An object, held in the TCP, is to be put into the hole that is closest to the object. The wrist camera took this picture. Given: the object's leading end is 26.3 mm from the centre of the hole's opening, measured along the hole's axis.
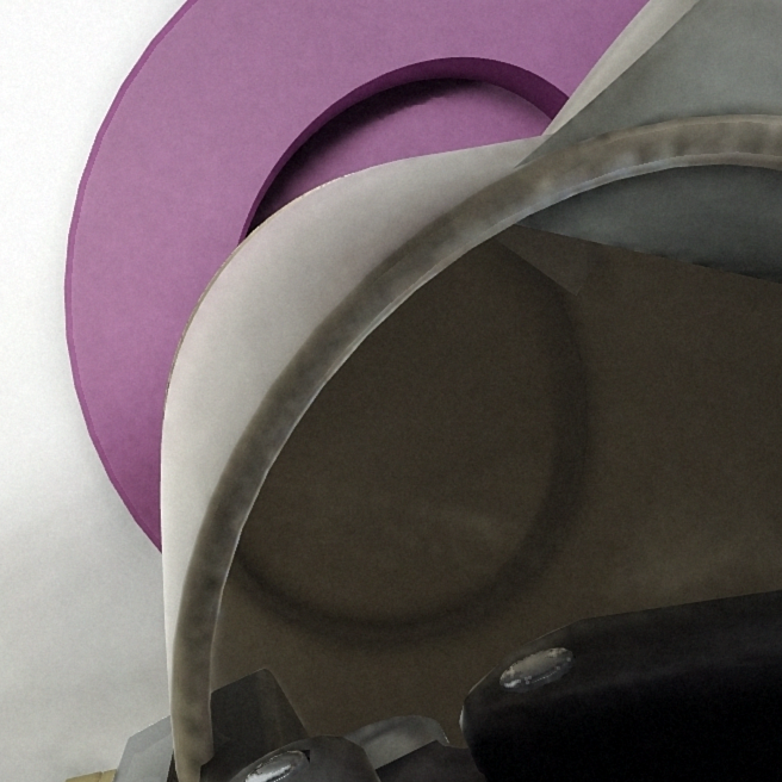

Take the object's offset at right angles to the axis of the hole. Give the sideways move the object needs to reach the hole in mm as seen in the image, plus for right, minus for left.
+12 mm
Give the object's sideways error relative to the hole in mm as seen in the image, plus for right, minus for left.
-12 mm
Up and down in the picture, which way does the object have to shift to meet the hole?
Up
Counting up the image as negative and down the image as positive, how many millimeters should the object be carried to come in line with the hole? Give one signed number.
-20 mm
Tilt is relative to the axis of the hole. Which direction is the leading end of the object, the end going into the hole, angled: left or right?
left
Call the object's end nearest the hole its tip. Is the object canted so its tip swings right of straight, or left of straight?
Left
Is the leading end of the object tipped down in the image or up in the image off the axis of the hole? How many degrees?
up, 7 degrees
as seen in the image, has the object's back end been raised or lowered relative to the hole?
it's been lowered.
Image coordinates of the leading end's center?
(393, 426)
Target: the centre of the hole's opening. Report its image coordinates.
(448, 307)
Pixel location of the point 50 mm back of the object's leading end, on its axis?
(481, 506)
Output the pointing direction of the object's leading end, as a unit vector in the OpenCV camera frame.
[-0.11, -0.32, 0.94]
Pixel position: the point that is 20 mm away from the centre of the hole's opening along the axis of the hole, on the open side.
(464, 306)
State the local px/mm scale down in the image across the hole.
5.5
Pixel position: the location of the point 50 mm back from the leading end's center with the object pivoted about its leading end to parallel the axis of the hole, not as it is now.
(430, 461)
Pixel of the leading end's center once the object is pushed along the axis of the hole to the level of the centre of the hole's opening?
(380, 413)
